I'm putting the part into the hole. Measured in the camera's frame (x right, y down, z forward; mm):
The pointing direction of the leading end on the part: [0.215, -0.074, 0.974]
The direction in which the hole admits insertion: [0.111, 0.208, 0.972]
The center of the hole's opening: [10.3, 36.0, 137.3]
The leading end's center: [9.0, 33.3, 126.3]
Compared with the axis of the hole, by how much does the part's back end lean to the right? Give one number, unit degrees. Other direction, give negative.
-6

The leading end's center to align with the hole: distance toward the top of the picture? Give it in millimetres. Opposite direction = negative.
0

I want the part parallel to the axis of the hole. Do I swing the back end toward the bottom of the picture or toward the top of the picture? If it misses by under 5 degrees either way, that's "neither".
up
